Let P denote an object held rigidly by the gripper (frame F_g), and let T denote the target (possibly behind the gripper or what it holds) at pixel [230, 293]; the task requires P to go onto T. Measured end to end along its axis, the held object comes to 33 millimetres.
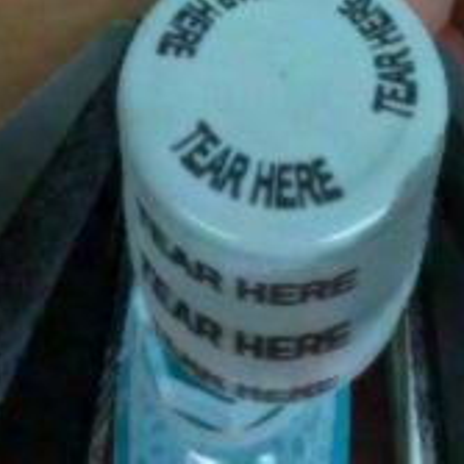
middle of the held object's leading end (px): (275, 236)
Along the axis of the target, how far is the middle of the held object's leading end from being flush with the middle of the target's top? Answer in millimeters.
Hard to tell when looking along the axis: about 13 to 27 mm. A side view would settle it.
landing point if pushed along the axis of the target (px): (273, 295)
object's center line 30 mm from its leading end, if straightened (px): (278, 125)
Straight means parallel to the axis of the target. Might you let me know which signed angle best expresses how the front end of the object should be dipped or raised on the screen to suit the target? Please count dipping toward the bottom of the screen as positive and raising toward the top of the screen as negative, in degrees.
-7°
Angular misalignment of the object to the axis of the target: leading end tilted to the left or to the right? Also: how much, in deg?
left, 1°
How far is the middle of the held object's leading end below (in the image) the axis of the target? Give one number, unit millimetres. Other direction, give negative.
0.2
